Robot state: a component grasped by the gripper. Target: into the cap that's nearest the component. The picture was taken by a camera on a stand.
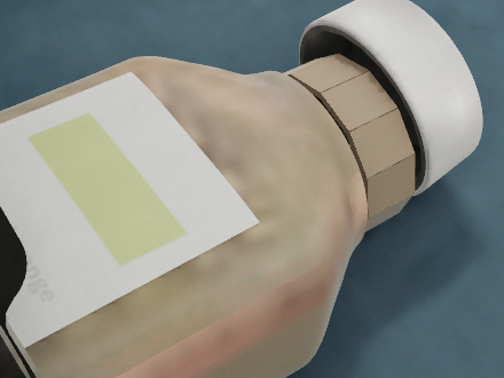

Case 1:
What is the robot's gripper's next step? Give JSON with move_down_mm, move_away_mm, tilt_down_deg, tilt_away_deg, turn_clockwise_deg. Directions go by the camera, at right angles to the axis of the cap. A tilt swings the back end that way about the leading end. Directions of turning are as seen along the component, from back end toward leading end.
{"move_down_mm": -3.8, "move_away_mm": -0.4, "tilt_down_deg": 6, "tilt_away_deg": 7, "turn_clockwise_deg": 0}
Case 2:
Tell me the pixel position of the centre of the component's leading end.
(356, 135)
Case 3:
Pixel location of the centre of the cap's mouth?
(359, 111)
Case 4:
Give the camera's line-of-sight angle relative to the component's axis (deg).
59°
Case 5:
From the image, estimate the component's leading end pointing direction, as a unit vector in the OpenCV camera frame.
[0.81, -0.36, 0.46]
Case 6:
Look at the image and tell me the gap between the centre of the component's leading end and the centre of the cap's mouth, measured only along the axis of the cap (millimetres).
3.2 mm
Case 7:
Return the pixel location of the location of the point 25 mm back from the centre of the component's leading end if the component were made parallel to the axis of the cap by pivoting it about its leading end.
(258, 198)
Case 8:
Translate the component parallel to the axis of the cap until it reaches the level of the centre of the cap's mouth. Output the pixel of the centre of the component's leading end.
(368, 127)
